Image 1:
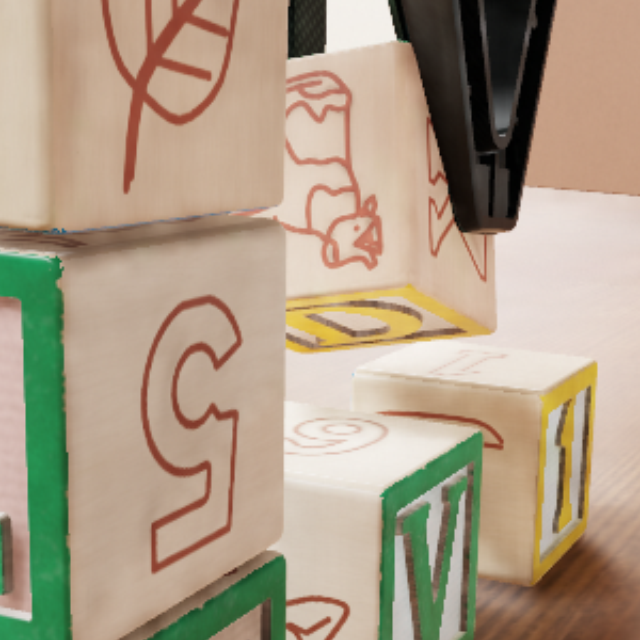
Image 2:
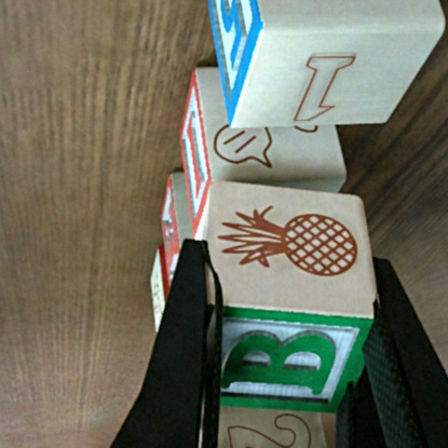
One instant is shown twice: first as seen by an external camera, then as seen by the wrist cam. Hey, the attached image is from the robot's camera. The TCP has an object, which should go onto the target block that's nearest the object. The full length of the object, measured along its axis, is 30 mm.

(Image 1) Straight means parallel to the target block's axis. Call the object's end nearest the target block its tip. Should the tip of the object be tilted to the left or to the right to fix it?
The tip should be tilted to the left.

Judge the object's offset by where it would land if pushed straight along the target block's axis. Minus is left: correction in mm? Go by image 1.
-2.9 mm

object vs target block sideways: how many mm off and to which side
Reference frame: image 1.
2.9 mm, right

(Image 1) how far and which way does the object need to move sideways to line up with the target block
2.9 mm left

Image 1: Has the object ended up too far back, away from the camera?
Yes

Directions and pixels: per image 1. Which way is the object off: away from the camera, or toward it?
away

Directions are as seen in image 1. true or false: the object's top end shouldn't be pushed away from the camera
true
